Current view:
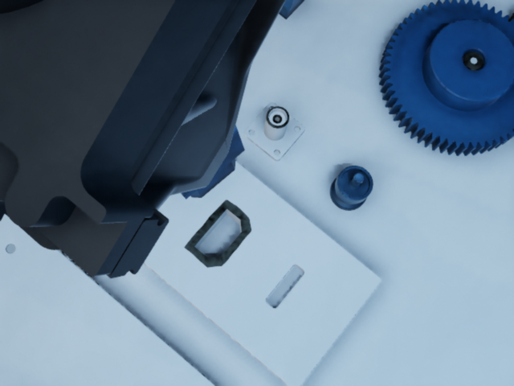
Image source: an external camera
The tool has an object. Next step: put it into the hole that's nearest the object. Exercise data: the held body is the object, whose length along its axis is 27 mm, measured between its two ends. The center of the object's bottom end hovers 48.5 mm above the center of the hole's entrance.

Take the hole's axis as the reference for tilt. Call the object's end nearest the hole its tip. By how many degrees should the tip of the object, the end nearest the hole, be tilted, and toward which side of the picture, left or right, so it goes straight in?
11° to the left
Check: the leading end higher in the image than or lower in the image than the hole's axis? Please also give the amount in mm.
higher, 8.9 mm
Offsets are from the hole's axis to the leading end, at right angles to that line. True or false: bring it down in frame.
True
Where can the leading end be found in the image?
x=209, y=174
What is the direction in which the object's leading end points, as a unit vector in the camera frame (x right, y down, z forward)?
[0.13, 0.35, 0.93]
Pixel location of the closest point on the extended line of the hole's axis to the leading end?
x=221, y=204
